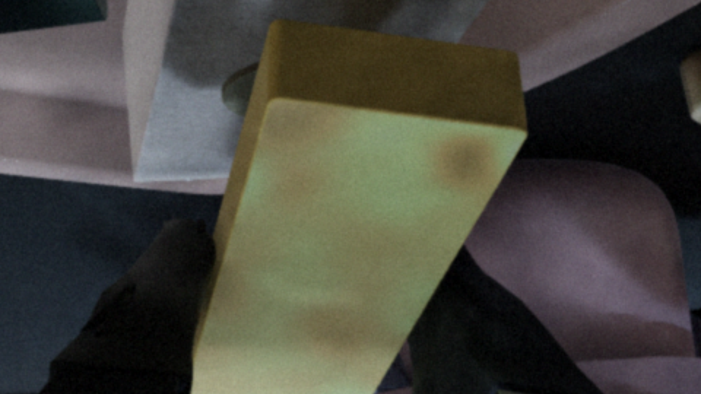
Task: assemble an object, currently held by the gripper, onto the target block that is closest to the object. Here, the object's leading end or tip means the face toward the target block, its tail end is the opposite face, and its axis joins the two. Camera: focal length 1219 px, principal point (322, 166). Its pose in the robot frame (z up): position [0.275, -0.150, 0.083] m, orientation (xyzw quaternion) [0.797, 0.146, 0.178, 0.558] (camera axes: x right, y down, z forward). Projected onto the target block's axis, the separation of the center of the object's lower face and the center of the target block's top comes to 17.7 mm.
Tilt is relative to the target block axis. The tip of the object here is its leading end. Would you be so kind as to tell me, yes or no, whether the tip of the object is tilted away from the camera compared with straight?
Yes

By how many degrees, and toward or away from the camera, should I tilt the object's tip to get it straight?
17 degrees, toward the camera.

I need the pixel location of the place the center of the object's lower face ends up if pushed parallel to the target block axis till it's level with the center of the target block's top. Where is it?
(299, 100)

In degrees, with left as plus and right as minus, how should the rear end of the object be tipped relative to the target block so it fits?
-6°

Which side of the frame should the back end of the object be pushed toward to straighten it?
Right

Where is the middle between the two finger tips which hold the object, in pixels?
(312, 249)

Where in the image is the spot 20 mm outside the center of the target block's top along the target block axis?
(318, 252)

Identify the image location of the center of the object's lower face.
(316, 237)

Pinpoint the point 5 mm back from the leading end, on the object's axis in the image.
(316, 273)

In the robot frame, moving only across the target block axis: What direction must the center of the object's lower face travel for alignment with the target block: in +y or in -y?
+y

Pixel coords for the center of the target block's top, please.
(299, 94)

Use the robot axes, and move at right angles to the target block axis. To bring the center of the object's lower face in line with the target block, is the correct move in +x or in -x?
-x

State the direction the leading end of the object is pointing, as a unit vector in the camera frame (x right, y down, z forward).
[0.00, -0.82, 0.57]

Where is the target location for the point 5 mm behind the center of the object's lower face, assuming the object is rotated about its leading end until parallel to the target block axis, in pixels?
(321, 277)

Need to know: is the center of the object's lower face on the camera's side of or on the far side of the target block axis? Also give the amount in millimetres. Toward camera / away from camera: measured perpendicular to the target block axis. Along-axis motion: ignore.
far side, 2.0 mm

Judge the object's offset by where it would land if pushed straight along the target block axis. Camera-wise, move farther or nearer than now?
Nearer

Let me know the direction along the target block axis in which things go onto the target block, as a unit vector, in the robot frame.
[0.00, 0.00, -1.00]

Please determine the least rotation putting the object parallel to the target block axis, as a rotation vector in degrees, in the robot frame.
[12, 13, 0]

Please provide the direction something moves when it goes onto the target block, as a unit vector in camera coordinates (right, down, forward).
[-0.12, -0.94, 0.31]
